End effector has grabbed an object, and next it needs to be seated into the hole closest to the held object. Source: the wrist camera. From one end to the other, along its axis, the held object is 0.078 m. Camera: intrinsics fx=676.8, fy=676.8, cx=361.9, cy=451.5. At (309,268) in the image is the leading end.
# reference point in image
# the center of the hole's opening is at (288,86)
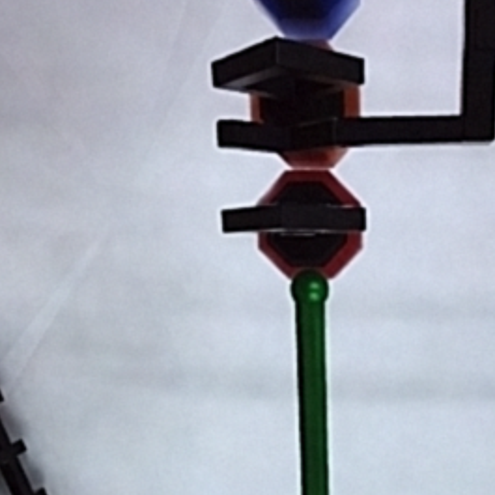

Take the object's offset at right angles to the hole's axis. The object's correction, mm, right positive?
-1.8 mm

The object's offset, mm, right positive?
1.8 mm

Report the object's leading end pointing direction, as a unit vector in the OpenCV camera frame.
[-0.01, -0.96, -0.28]

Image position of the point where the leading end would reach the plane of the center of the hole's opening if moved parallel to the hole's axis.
(303,87)
